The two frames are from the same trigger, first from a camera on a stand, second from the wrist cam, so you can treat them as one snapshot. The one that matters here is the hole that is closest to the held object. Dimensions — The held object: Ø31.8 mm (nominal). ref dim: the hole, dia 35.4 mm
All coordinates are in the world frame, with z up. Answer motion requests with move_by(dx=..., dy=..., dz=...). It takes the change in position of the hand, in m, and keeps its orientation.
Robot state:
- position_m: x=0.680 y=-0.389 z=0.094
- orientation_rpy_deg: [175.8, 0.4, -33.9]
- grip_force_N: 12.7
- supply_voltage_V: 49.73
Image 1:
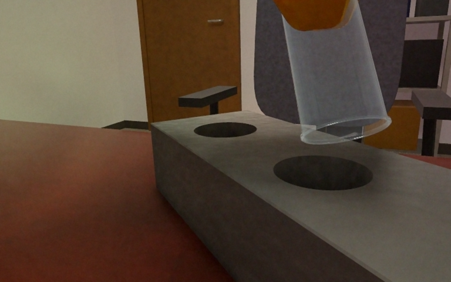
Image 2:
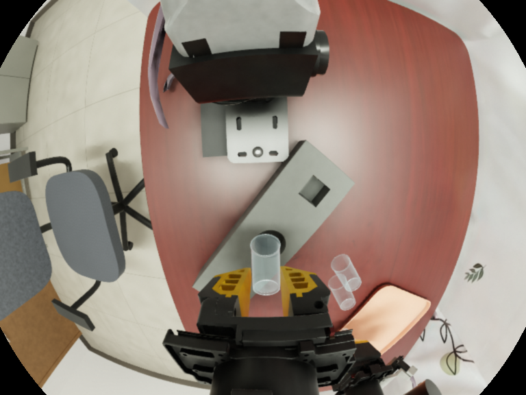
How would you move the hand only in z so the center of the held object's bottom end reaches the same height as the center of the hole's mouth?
move_by(dx=0.000, dy=0.000, dz=-0.014)
